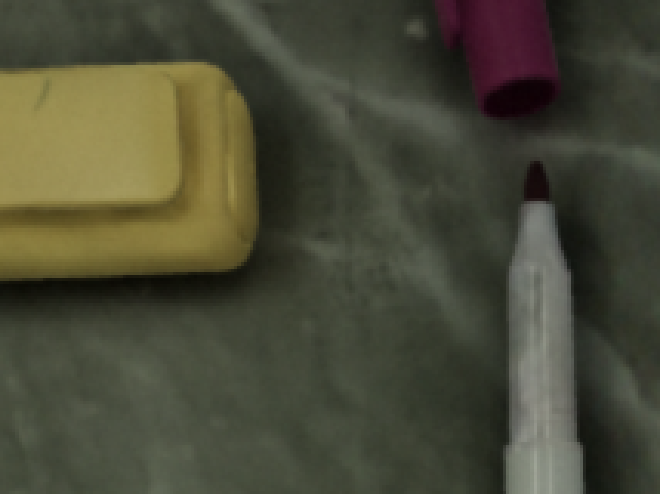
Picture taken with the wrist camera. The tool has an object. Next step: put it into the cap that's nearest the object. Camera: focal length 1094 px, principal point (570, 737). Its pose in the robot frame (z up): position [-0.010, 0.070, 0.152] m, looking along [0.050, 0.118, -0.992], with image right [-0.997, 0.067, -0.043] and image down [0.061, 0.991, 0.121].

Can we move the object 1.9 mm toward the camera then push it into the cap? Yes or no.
No. That move goes the wrong way. Swing the object's back end 11° right and 3° away from the camera, pivoting on its leading end. Move the object 1.9 mm away from the camera. Then guide it straight in.

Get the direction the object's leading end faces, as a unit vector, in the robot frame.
[-0.04, -1.00, -0.04]

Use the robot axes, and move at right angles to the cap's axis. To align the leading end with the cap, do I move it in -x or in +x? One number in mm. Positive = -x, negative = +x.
-0.2

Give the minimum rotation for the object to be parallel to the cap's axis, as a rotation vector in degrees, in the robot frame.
[-2, 0, 12]
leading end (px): (536, 161)
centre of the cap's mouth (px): (520, 98)
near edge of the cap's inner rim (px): (516, 81)
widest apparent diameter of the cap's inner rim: 74 px
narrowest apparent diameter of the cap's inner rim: 34 px
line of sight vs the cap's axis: 66°
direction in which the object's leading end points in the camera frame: [-0.02, -1.00, -0.08]
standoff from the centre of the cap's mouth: 8.4 mm
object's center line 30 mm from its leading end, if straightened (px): (589, 401)
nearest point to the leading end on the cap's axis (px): (535, 167)
